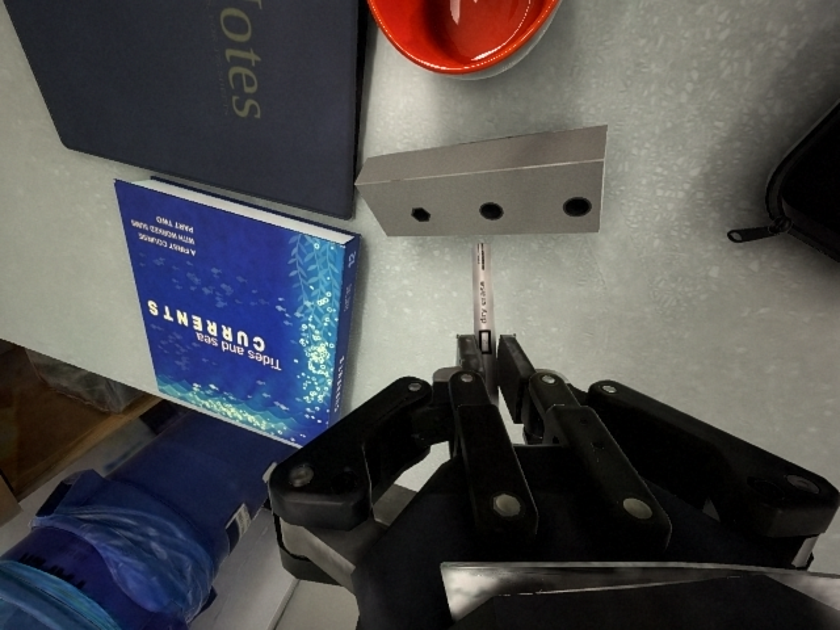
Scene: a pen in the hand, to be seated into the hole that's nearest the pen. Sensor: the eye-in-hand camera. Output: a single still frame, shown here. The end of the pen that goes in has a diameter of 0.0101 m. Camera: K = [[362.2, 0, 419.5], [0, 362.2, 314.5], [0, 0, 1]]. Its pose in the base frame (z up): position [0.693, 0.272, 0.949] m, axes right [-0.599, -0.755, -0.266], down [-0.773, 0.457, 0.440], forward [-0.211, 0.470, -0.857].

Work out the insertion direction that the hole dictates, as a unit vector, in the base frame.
[0.41, -0.41, -0.82]
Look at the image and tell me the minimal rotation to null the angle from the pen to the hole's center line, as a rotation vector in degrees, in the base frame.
[-4, 13, -9]
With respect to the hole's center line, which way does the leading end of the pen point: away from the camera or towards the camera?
Towards
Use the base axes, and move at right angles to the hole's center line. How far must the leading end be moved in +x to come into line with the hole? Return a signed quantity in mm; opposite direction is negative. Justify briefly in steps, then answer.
Move right ≈ 0.2 mm, along [-0.75, -0.66, -0.04]
Move away from the camera ≈ -1.8 mm, along [-0.52, 0.63, -0.58]
x: 0.2 × -0.75 + -1.8 × -0.52 = 0.8 mm
So: 0.8
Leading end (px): (481, 247)
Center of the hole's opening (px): (491, 211)
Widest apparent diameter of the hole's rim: 20 px
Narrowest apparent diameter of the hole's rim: 14 px
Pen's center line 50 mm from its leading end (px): (484, 338)
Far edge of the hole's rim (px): (489, 218)
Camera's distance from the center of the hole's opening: 21.1 cm
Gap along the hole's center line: 24.0 mm
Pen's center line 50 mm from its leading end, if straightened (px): (458, 331)
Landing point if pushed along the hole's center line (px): (490, 213)
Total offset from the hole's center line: 1.9 mm
